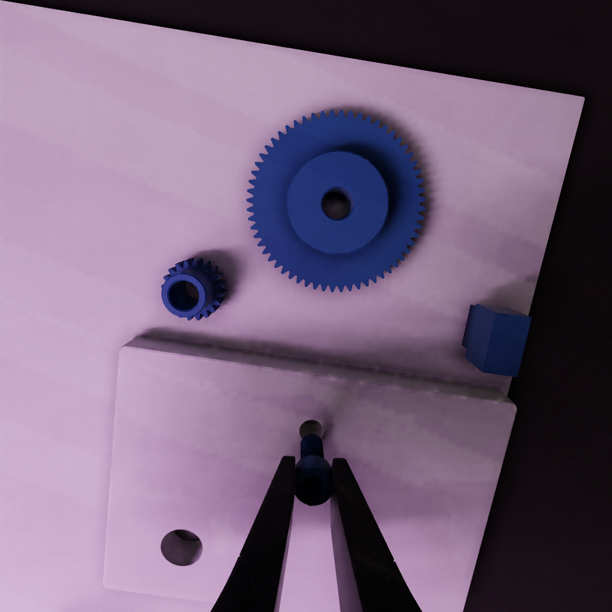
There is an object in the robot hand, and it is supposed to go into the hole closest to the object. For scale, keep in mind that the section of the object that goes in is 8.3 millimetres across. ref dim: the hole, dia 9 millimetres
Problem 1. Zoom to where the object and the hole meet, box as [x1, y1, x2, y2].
[250, 380, 370, 500]
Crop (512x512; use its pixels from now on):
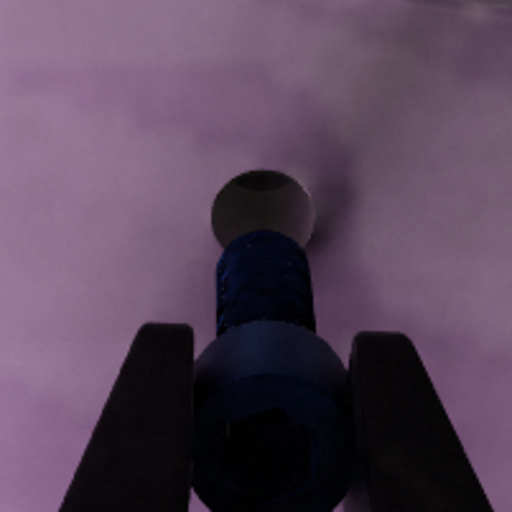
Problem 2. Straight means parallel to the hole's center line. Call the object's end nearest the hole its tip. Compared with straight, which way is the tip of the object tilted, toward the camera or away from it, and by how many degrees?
Away from the camera, 3°
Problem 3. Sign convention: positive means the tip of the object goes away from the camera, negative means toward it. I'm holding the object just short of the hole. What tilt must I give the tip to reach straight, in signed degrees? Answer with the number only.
-3
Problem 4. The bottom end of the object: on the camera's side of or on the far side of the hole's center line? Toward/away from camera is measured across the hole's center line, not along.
Far side
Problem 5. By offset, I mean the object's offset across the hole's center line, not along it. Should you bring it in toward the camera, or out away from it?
In toward the camera
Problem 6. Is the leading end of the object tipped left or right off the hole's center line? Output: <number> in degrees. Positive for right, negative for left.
-1
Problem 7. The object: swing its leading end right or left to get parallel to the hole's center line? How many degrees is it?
Right, 1 degree
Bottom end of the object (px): x=262, y=271
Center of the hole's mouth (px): x=263, y=218
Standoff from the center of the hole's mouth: 0.0040 m
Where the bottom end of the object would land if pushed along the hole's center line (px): x=262, y=249
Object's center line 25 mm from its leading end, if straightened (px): x=264, y=444
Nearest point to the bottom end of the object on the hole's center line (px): x=263, y=240
